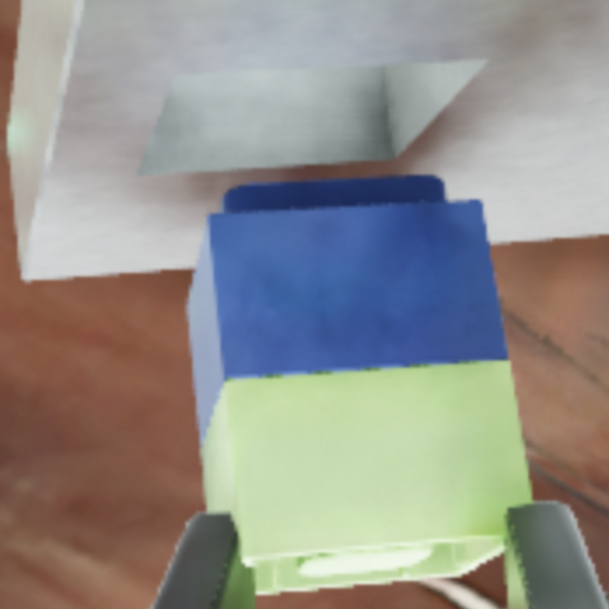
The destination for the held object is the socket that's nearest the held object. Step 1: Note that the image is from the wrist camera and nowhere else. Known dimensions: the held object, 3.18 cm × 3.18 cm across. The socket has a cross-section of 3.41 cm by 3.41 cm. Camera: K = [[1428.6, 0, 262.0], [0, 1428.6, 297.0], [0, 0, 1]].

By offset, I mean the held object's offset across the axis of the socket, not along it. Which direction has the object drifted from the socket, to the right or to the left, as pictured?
It has drifted to the right.
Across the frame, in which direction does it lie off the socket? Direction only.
right
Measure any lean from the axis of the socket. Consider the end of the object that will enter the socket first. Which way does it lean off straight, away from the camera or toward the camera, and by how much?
Away from the camera, 7°
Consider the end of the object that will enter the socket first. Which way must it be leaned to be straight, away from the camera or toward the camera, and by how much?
Toward the camera, 7°
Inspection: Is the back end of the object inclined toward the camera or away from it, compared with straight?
The back end is inclined 7° toward the camera.
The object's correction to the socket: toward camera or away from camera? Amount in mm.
Toward camera, 14.2 mm.
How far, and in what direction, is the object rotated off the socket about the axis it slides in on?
4 degrees counterclockwise
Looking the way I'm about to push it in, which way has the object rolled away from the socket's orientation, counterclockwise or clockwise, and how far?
Counterclockwise, 4°.
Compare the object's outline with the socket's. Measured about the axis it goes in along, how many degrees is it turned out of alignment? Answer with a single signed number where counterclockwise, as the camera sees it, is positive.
+4 degrees
